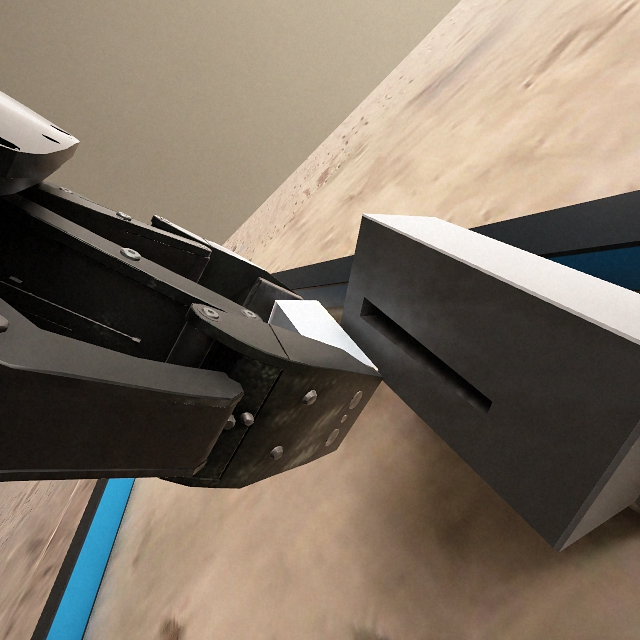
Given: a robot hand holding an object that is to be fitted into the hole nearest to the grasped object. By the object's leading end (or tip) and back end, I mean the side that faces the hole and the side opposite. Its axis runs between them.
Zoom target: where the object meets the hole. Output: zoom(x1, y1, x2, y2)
zoom(240, 180, 570, 510)
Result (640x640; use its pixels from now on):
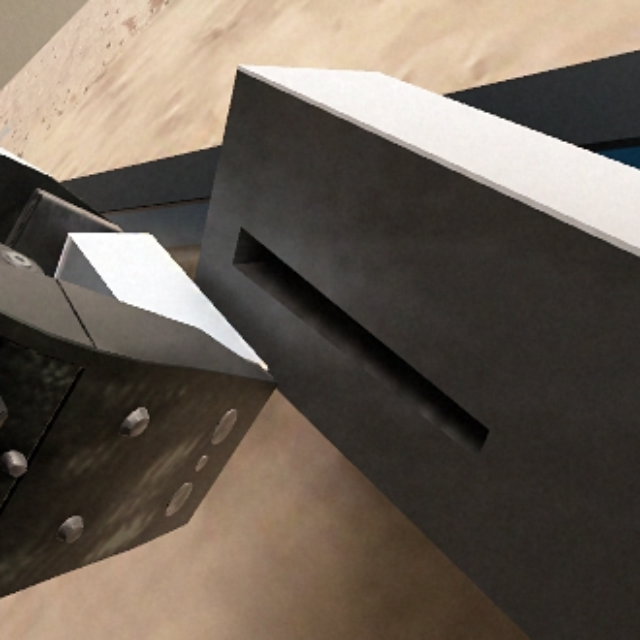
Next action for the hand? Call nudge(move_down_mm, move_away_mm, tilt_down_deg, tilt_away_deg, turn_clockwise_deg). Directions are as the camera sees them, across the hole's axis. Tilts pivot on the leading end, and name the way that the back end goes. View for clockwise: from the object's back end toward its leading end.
nudge(7.6, -30.8, 9, 1, 0)
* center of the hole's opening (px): (338, 322)
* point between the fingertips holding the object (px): (156, 353)
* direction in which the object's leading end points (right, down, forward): [0.88, 0.07, 0.48]
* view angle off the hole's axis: 48 degrees
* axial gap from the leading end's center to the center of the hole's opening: 3.0 mm
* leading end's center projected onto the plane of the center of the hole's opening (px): (215, 292)
